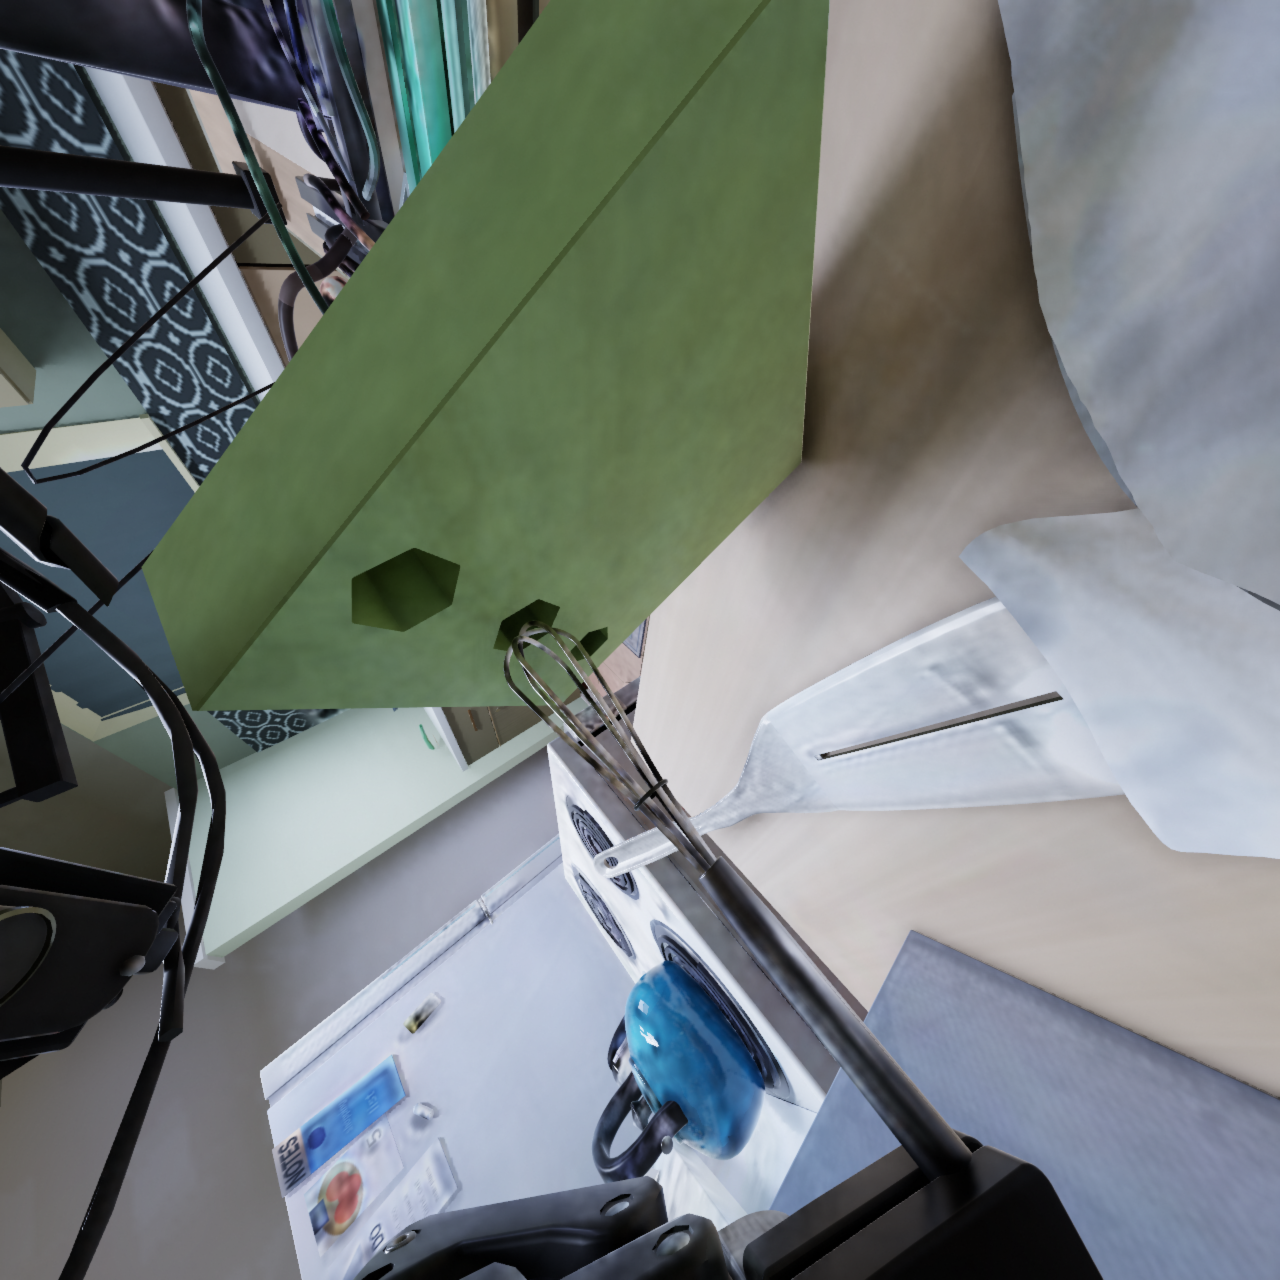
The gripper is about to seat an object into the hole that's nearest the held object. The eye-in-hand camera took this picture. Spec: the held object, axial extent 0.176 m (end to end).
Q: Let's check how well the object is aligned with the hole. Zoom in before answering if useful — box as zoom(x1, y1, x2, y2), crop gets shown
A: zoom(400, 480, 780, 860)
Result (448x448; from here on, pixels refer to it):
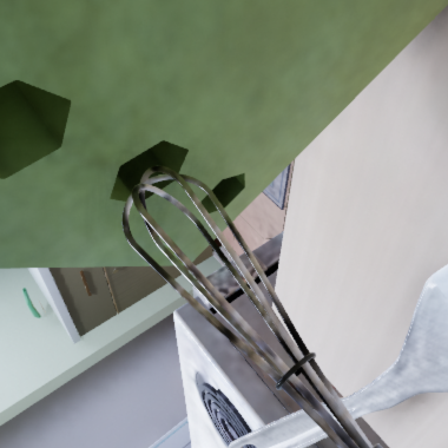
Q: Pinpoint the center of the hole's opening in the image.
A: [150, 173]
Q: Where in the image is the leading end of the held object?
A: [141, 179]
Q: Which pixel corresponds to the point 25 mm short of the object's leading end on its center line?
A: [213, 269]
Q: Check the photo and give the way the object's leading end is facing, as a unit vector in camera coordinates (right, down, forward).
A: [-0.64, -0.67, 0.38]
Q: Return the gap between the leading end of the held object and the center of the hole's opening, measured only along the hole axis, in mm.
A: 3
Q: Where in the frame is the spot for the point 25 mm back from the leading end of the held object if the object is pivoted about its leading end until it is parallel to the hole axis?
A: [213, 272]
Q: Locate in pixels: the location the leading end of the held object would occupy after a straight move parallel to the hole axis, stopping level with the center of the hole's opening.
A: [133, 168]
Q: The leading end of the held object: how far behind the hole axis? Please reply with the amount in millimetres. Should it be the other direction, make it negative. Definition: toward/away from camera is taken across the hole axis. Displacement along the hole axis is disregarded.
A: -6
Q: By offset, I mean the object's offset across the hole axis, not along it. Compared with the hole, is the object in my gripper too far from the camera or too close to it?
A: It's too close to the camera.
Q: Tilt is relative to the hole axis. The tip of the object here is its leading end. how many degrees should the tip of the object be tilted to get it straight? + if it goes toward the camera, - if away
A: +3°
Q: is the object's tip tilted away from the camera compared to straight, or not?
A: yes
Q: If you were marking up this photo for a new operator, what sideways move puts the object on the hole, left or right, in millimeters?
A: Right, 2 mm
